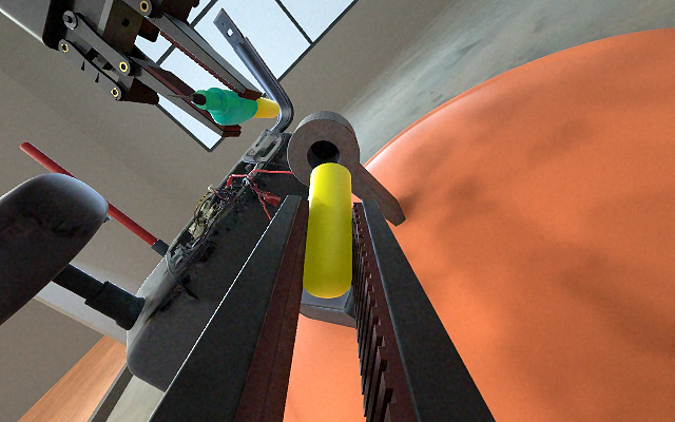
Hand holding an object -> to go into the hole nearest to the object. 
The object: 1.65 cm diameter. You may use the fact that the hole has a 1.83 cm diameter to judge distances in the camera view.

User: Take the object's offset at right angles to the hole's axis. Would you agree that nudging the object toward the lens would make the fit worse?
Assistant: Yes

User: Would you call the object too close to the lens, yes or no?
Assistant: Yes

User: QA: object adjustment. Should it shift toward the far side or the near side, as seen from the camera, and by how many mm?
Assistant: Far side, 4.5 mm

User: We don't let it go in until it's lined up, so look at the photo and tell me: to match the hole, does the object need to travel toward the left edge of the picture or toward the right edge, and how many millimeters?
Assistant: Toward the left edge, 4.3 mm

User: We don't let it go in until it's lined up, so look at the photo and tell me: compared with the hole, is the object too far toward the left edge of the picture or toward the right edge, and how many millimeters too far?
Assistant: Toward the right edge, 4.3 mm

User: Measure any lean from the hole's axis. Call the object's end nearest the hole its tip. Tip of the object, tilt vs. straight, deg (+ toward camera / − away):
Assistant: 23°

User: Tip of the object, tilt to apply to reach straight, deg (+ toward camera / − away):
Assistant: -23°

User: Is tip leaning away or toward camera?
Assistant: toward
